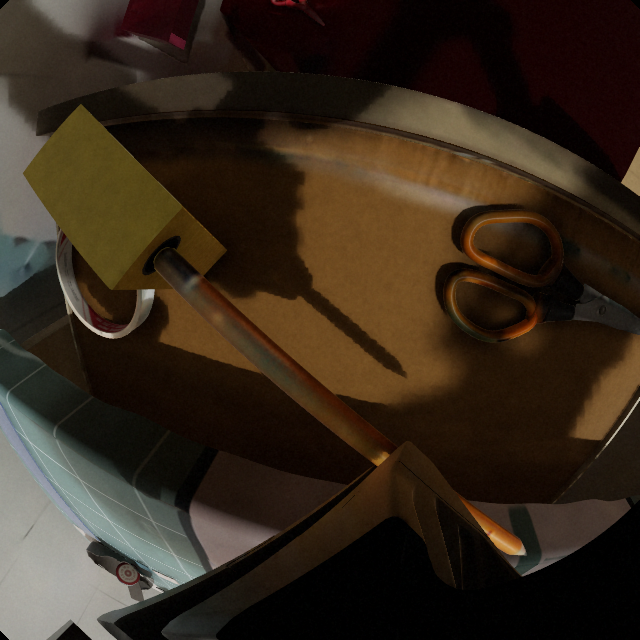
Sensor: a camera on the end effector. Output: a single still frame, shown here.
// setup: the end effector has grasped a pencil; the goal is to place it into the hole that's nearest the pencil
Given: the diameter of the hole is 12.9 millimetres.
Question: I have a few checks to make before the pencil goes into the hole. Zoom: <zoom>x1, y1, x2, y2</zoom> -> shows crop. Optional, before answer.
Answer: <zoom>100, 200, 240, 340</zoom>
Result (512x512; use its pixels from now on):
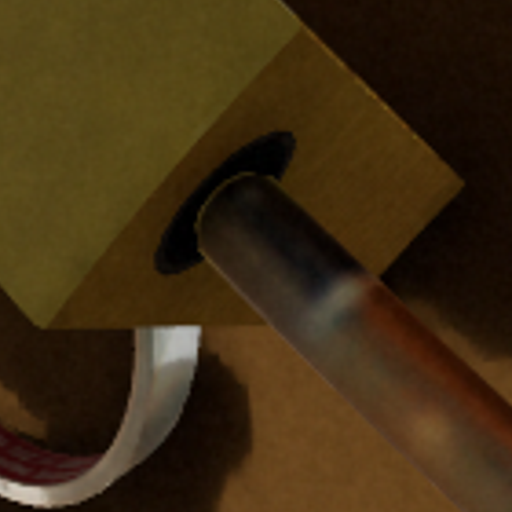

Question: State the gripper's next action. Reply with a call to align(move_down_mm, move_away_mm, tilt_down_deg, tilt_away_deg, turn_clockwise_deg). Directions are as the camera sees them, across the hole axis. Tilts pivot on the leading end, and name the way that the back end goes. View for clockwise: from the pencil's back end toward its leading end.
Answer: align(0.0, 4.8, 1, 9, 0)
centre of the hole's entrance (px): (225,203)
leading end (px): (224,202)
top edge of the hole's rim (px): (285,143)
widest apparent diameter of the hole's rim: 168 px
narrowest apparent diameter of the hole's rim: 52 px
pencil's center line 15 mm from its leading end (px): (359,337)
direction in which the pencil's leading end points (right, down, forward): [-0.75, -0.67, -0.04]
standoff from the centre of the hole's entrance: 1.5 mm
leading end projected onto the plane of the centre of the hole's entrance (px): (211,189)
